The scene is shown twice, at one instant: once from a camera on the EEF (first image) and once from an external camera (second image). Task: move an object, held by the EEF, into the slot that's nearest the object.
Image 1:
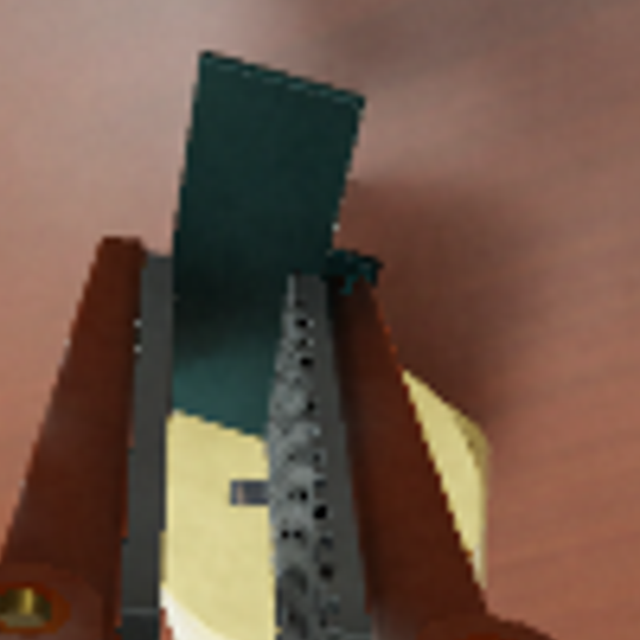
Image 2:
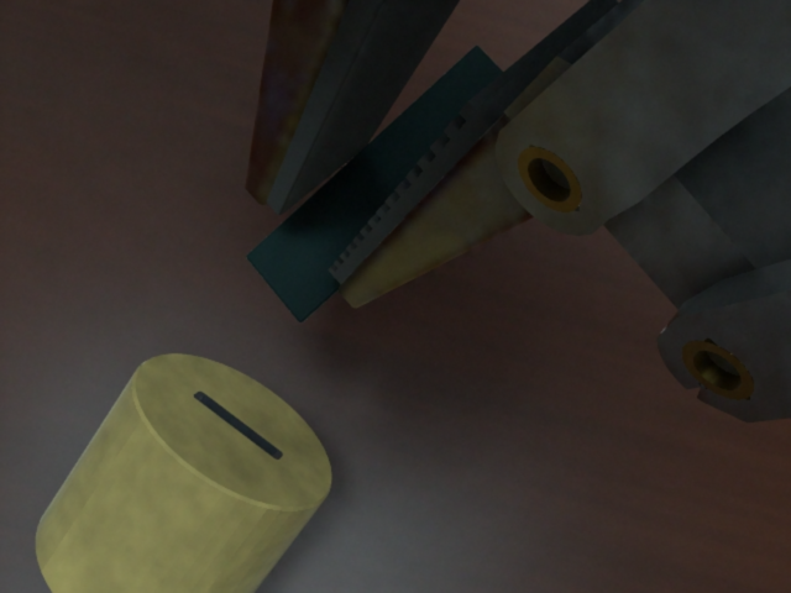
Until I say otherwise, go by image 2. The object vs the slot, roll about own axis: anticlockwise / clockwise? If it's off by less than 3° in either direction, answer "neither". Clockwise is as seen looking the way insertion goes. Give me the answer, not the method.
Clockwise

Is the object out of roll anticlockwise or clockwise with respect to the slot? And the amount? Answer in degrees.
Clockwise, 11.3°

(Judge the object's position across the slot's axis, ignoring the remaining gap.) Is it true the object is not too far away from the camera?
Yes

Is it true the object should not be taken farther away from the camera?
No

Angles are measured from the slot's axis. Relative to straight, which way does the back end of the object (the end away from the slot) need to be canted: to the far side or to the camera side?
Camera side

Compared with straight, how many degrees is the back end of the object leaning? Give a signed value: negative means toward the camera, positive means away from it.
+7.6°

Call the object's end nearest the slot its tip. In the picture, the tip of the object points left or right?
left

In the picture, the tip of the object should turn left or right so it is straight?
right

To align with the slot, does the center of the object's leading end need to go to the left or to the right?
Right

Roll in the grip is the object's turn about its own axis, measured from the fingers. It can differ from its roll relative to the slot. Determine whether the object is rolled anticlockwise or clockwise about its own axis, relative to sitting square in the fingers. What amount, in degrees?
Clockwise, 13.7°

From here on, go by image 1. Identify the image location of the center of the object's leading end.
[215, 421]

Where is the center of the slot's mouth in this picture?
[308, 495]

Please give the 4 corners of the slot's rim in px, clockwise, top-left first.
[239, 480], [379, 486], [378, 510], [236, 504]

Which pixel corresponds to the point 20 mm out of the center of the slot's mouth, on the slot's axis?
[295, 420]

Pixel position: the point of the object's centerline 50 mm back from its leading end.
[277, 103]

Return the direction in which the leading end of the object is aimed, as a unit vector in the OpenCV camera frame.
[-0.08, 0.67, 0.74]

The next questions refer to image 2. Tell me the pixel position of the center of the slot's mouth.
[238, 425]

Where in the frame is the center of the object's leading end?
[272, 290]

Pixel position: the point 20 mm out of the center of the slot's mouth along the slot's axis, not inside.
[297, 341]

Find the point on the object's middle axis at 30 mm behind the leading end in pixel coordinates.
[402, 172]

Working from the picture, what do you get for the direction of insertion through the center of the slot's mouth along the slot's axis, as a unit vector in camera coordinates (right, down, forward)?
[-0.57, 0.79, 0.24]

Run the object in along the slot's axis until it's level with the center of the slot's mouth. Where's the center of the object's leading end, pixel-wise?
[195, 404]

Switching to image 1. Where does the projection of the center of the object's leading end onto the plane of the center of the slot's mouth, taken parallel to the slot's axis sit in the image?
[239, 519]
